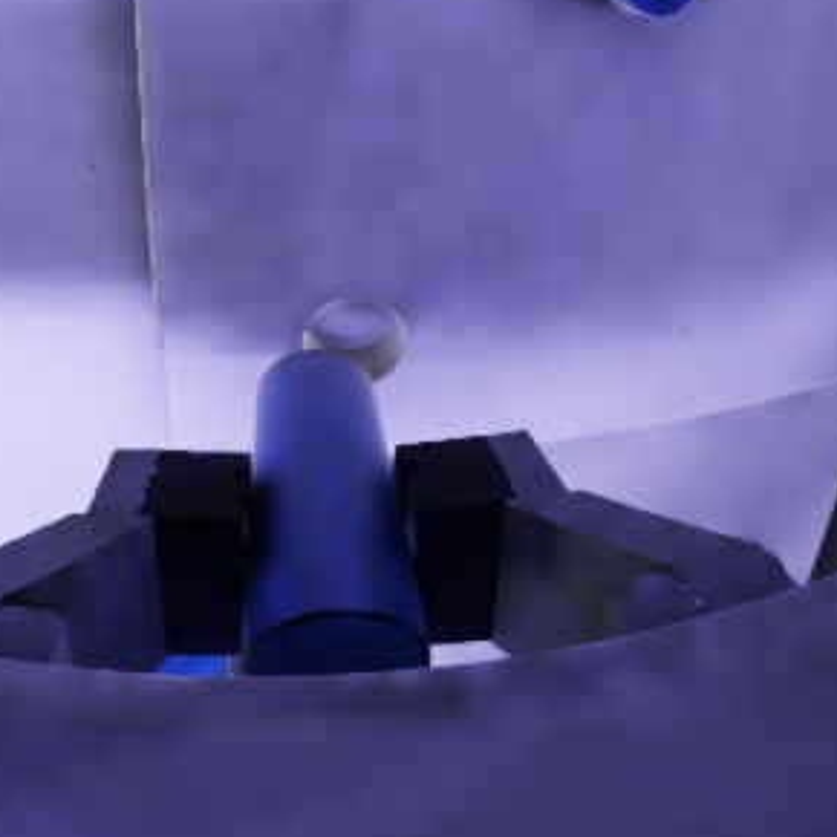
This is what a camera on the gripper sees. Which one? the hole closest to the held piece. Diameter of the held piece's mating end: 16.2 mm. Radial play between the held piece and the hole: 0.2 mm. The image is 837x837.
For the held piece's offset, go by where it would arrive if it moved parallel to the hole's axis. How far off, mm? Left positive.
6.7 mm
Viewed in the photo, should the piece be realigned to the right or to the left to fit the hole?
Right
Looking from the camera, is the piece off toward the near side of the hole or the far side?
Near side
